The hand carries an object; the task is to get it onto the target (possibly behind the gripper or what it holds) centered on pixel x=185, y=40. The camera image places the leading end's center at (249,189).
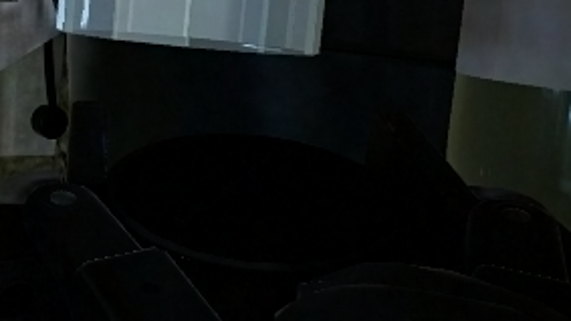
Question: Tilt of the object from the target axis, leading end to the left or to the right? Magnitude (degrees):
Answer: left, 2 deg
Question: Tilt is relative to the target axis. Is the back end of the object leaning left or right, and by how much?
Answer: Right, 2°
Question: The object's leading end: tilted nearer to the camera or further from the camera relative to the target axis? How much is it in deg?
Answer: nearer, 14 deg
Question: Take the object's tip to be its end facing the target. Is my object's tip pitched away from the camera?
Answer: No.
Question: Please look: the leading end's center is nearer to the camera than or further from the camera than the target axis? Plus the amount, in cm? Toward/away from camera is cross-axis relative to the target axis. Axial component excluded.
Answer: Hard to tell from this view: probably between 0.90 cm nearer and 1.70 cm further. A closer look or another angle would help.
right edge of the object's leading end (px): (404,204)
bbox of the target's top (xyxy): [58, 28, 320, 55]
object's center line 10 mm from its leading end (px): (245,237)
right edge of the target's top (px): (320,53)
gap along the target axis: 2.66 cm
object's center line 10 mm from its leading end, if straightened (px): (244,242)
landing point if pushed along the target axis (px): (264,48)
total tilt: 14 deg
